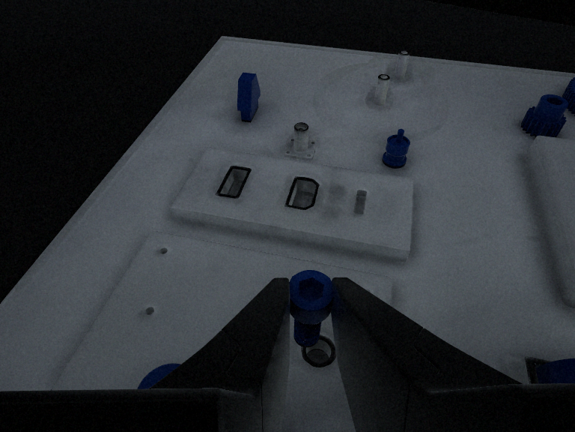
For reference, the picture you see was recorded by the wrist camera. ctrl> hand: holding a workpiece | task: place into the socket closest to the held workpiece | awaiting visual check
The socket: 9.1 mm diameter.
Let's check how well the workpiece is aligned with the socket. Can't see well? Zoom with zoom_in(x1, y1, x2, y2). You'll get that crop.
zoom_in(210, 242, 400, 432)
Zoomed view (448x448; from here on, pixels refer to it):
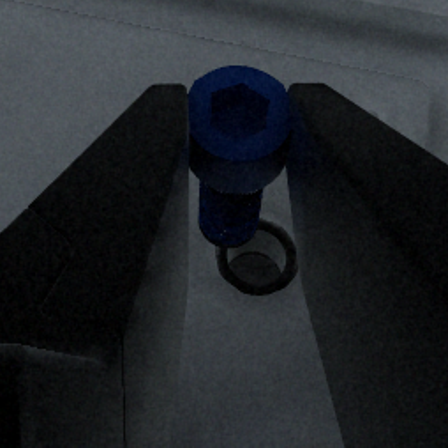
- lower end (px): x=228, y=220
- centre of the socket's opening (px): x=256, y=255
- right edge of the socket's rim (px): x=286, y=259
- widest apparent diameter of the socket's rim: 60 px
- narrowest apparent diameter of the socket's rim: 56 px
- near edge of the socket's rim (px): x=253, y=284
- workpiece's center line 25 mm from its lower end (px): x=237, y=123
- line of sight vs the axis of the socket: 25°
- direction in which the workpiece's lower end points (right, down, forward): [-0.01, 0.66, 0.75]
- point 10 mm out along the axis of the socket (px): x=260, y=225
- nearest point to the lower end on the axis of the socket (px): x=266, y=178
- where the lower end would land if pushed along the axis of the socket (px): x=222, y=294

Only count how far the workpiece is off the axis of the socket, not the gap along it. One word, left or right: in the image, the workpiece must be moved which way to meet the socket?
right

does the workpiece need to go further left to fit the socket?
no

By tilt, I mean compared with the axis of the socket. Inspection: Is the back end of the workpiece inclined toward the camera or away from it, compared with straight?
The back end is inclined 2° toward the camera.

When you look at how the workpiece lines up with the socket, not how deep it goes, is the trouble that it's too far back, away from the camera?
No
